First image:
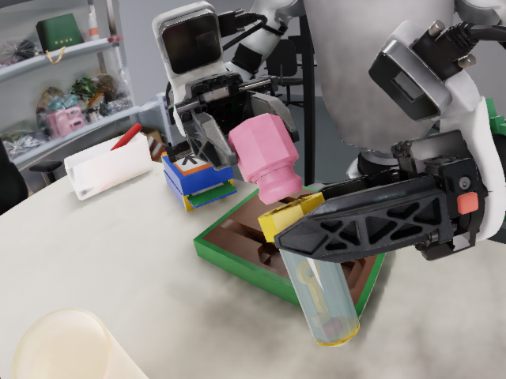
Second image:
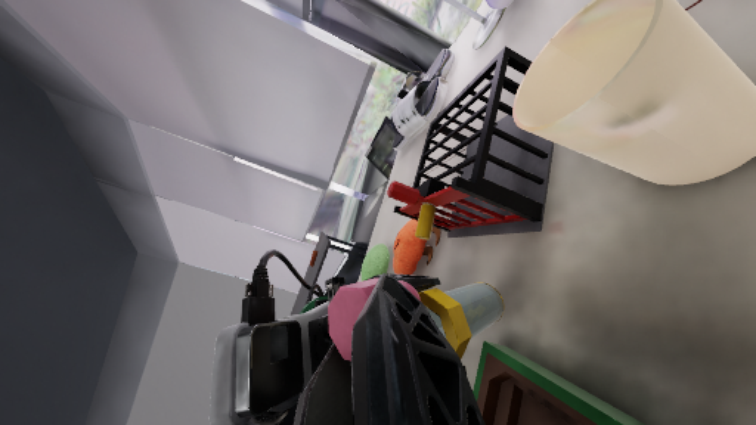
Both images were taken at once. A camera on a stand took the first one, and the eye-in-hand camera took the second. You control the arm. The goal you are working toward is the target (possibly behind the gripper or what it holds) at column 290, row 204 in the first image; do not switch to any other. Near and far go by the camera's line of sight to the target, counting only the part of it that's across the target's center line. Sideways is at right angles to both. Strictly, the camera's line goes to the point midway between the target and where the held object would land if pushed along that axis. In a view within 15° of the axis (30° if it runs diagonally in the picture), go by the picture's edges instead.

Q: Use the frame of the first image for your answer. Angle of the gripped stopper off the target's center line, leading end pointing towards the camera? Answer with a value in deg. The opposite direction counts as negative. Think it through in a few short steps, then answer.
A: If it were straight, the gripped stopper would be seen about 88° from end-on
It's seen about 93° from end-on
Its back end leans 93 - 88 = 5° away from the camera, so its leading end points towards the camera
=> +5
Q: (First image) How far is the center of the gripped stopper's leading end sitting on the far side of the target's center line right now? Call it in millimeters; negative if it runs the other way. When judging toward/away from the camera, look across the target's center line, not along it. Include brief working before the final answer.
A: The first image: leading end at [284, 197], target at [290, 204]
The second image: leading end at [404, 301], target at [422, 331]
Let g be the gap along the axis, d the offset away from the first image's camera, and s the offset to the right in the first image
s ≈ -1.5 mm
In the first image it looks 4.4 mm out along the axis: 1.0 g + 0.07 d = 4.4
In the second image it looks -15.0 mm across the axis (down is positive): 1.0 d - 0.02 s = -15.0
Solving: g = 5.5 mm, d = -15.0 mm
=> -15.0
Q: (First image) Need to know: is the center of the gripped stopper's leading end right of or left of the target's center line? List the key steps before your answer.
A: Leading end at [284, 197], target at [290, 204]
Gap along the axis ≈ 5.5 mm
Pushed straight in, it lands at [288, 207]
Its miss has a component of 3.0 px left
Scale that way ≈ 1.98 px/mm
Offset = 3.0 / 1.98 = 1.5 mm
=> left
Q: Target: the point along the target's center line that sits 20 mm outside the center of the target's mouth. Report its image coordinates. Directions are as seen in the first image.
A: [276, 169]
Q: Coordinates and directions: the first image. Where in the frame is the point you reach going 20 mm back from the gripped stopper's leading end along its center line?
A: [267, 159]
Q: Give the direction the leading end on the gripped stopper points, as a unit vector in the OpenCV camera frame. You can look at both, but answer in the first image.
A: [0.39, 0.91, -0.12]
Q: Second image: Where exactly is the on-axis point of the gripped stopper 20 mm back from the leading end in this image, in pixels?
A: [380, 312]
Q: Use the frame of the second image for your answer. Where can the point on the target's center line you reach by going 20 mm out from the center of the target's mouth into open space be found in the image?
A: [396, 343]
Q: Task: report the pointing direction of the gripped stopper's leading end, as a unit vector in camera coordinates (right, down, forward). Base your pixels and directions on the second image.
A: [0.62, 0.06, 0.78]
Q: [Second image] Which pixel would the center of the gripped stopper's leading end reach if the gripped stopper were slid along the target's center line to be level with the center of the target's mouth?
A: [411, 300]
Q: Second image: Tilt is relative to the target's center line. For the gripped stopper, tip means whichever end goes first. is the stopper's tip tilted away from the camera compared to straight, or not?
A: yes
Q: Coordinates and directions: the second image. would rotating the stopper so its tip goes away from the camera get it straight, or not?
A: no
